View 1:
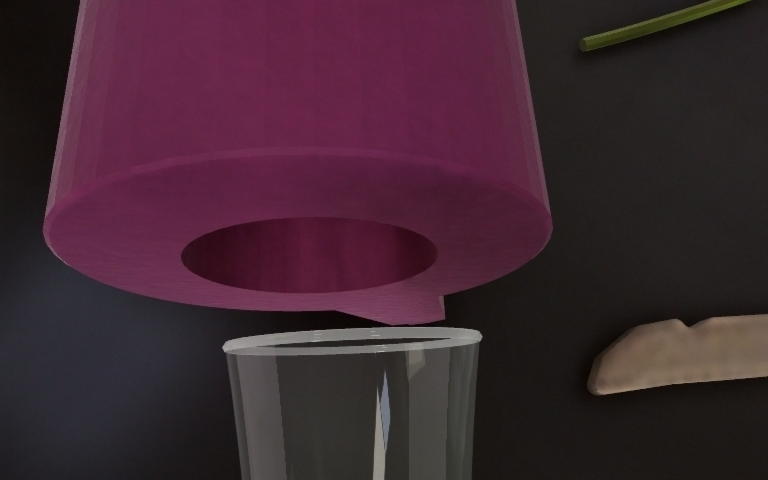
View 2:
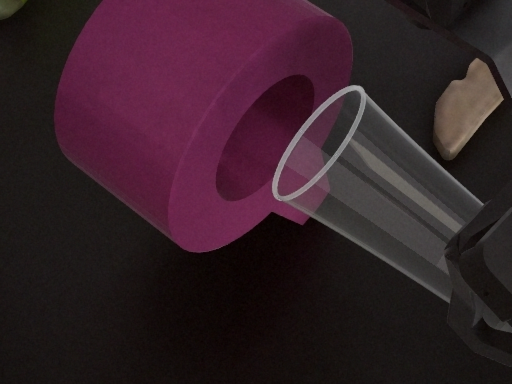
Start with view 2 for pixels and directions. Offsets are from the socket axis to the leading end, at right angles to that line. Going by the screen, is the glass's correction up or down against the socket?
The correction is down on the screen.

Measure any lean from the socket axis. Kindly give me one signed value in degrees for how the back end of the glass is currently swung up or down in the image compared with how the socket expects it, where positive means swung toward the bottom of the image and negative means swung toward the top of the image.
+3°

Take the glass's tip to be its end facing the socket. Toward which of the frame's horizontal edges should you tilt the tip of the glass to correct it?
Toward the bottom edge

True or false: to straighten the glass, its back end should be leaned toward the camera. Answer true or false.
true
